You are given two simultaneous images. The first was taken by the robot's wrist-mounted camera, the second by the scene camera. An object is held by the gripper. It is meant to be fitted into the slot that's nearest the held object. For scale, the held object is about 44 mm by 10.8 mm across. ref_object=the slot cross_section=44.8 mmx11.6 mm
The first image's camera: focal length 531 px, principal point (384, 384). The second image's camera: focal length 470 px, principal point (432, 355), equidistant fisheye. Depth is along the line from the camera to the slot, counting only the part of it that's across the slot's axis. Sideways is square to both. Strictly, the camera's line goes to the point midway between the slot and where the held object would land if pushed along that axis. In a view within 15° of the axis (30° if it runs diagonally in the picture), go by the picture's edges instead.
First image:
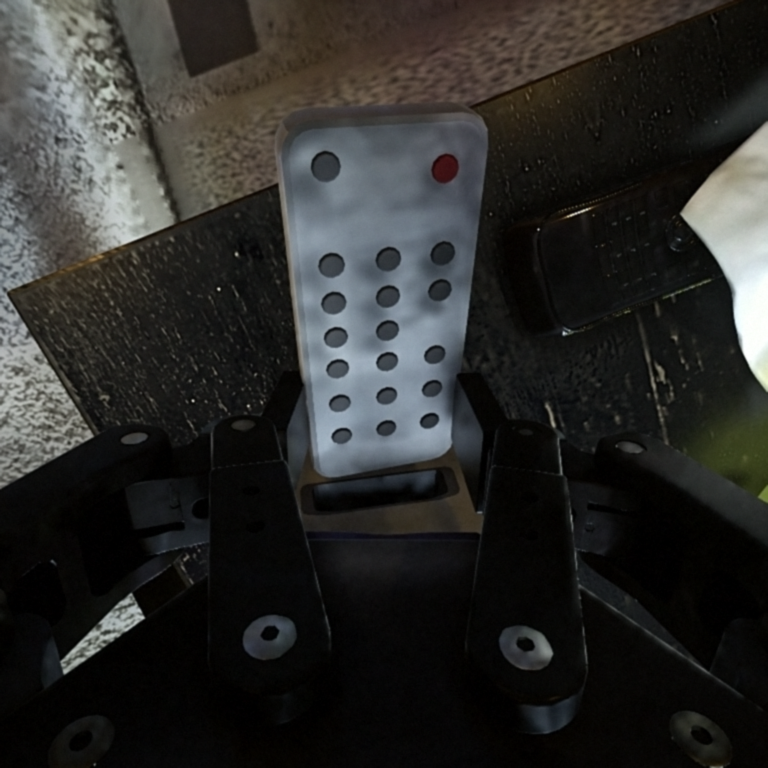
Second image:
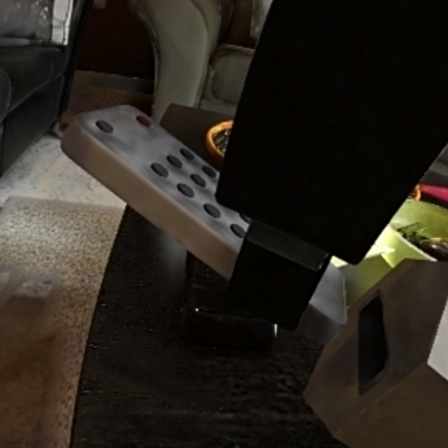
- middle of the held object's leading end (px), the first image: (381, 459)
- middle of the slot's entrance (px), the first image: (380, 490)
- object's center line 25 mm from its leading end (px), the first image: (382, 398)
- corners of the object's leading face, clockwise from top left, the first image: (319, 459), (434, 438), (444, 459), (324, 481)
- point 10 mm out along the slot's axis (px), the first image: (380, 470)
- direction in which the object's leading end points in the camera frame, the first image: [-0.01, 0.79, 0.62]
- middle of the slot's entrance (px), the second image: (371, 335)
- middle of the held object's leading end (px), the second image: (338, 308)
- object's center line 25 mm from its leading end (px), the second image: (278, 263)
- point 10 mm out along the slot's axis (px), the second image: (350, 317)
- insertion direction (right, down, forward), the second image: [0.65, 0.55, 0.52]
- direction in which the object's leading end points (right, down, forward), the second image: [0.68, 0.53, 0.51]
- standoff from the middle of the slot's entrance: 15.0 mm
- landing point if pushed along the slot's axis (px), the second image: (370, 334)
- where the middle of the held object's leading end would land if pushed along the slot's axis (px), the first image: (381, 489)
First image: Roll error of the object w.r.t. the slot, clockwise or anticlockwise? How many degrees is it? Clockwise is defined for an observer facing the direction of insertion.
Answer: 5° anticlockwise
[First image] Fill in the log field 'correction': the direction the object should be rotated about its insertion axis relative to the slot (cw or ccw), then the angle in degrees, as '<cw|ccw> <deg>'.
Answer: cw 5
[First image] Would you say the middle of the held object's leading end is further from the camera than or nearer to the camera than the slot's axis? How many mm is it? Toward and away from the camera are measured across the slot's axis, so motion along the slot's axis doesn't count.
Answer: 0.5 mm further
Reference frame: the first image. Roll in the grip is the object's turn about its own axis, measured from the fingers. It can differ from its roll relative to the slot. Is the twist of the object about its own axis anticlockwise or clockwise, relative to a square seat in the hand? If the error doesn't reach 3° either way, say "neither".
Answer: anticlockwise
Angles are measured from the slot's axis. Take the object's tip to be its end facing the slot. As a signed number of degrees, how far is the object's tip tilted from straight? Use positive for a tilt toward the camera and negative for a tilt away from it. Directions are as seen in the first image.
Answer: +2°
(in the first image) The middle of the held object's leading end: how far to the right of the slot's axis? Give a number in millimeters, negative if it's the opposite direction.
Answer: +0.5
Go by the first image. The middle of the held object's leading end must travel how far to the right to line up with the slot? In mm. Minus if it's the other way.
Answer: -0.5
